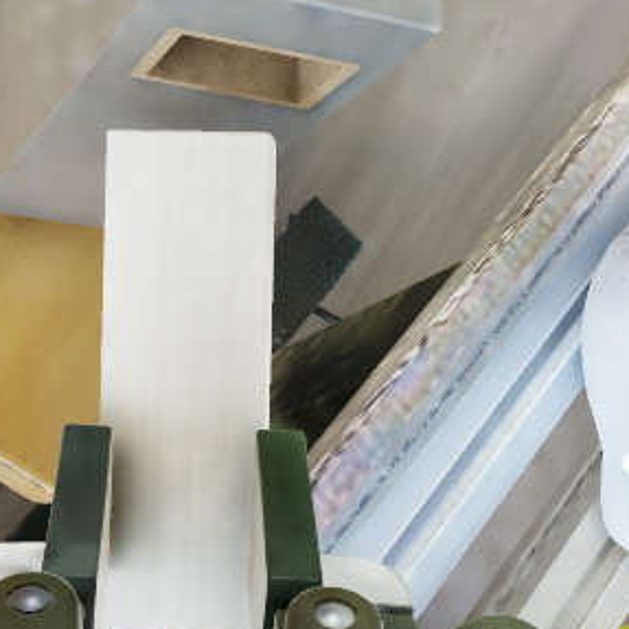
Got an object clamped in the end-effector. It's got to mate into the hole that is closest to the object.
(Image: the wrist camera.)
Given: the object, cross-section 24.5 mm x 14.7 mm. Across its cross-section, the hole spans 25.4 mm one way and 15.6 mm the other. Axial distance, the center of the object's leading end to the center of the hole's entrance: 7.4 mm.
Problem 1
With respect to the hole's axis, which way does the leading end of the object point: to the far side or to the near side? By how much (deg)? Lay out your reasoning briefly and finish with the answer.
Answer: If it were straight, the object would be seen about 69° from end-on
It's seen about 85° from end-on
Its rear end leans 85 - 69 = 16° to the far side, so its leading end points to the near side
Final answer: near side, 16°

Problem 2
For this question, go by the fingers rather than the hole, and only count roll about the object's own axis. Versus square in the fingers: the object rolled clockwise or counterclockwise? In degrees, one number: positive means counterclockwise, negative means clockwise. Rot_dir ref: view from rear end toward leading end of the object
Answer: 8

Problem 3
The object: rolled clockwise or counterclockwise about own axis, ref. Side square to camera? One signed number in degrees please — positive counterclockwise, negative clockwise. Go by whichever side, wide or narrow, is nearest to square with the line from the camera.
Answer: 6

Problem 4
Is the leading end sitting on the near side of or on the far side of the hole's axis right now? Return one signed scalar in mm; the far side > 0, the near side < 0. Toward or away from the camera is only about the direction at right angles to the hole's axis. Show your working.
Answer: Leading end at (193, 135), hole at (243, 70)
Gap along the axis ≈ 7.4 mm
Pushed straight in, it lands at (195, 90)
Its miss has a component of 20.6 px to the far side
Scale that way ≈ 2.69 px/mm
Offset = 20.6 / 2.69 = 7.7 mm
Final answer: 7.7

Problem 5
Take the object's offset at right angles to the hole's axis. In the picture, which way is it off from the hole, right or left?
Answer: left

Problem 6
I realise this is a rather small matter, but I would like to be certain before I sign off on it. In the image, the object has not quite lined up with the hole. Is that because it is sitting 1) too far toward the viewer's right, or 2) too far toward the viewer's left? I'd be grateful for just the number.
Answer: 2

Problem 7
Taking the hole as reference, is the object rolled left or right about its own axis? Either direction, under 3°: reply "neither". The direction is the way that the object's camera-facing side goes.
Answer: left

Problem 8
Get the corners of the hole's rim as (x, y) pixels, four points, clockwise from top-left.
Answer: (182, 33), (344, 66), (298, 104), (145, 75)

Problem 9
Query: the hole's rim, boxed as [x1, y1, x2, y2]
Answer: [145, 33, 344, 104]

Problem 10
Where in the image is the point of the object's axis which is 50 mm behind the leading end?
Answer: (185, 462)

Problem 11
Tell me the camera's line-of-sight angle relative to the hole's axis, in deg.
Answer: 66°

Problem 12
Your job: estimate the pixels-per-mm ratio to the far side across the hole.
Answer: 2.8

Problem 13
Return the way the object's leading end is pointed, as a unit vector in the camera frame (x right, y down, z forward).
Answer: [0.03, -1.00, -0.03]

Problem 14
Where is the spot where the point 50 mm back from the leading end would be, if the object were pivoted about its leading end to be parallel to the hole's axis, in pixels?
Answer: (184, 462)
